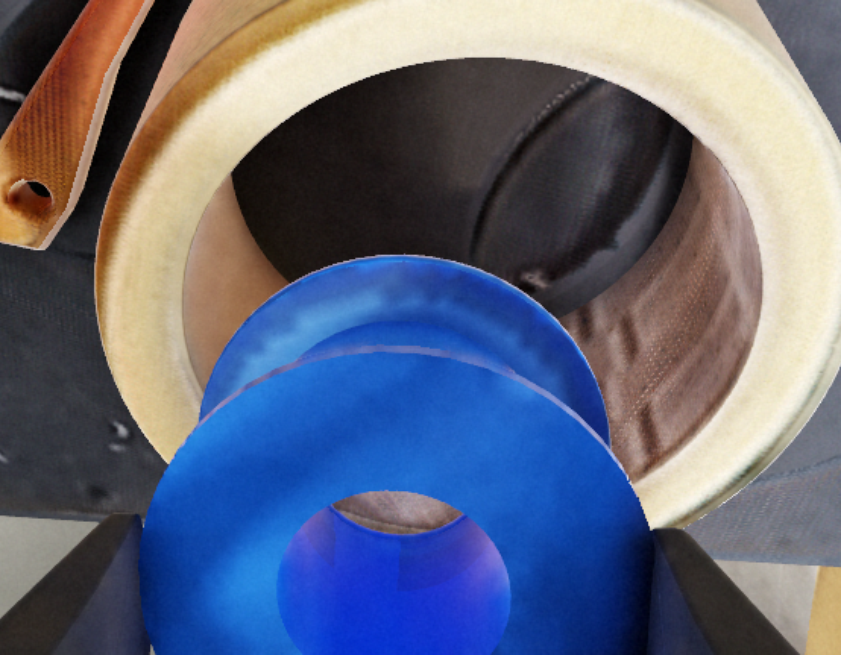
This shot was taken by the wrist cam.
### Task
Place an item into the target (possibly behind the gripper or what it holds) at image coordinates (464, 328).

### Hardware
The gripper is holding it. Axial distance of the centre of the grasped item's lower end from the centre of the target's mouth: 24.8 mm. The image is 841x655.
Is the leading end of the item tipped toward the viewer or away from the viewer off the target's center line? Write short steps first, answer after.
Leading end at (400,450)
30 mm back along its center line: (395,574)
If it were straight, that would be at (395,643)
The difference has a component of 59.1 px toward the viewer
At about 6.65 px/mm, that's 59.1 / 6.65 = 8.9 mm
Its tail end leans asin(8.9 / 30) = 17° that way, so its leading end points away from the viewer
Answer: Away

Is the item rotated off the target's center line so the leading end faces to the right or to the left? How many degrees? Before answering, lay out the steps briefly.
Leading end at (400,450)
30 mm back along its center line: (395,574)
If it were straight, that would be at (395,643)
The difference has a component of 1.6 px to the right
At about 9.88 px/mm, that's 1.6 / 9.88 = 0.2 mm
Its tail end leans asin(0.2 / 30) = 0° that way
Answer: 0°

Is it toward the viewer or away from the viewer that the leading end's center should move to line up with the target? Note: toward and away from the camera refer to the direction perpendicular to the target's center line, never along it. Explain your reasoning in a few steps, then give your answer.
Leading end at (400,450), target at (464,328)
Gap along the axis ≈ 24.8 mm
Pushed straight in, it lands at (402,332)
Its miss has a component of 3.5 px away from the viewer
Scale that way ≈ 5.8 px/mm
Offset = 3.5 / 5.8 = 0.6 mm
Answer: Toward

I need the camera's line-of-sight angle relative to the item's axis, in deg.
24

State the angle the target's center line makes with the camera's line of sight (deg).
36

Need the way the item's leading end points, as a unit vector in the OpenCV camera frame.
[0.12, -0.32, 0.94]

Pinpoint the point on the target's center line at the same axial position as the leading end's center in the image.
(470,447)
